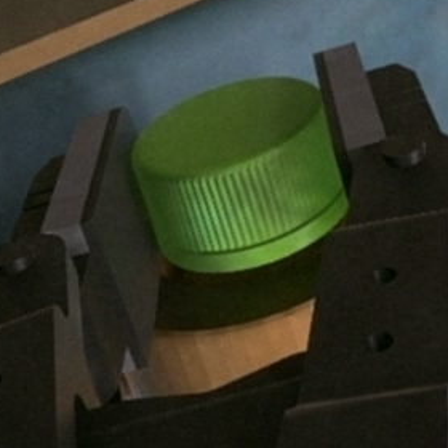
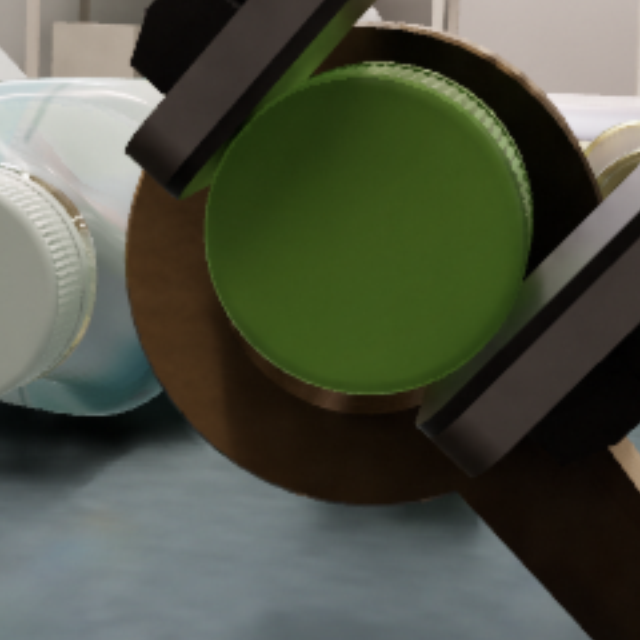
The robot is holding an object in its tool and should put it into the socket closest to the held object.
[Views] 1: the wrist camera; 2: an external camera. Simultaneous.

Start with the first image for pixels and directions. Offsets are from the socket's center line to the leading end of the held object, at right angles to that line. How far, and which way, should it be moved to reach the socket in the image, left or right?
1.8 mm left
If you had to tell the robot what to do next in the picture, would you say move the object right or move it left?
I'd say move it left.
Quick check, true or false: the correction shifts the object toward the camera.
False
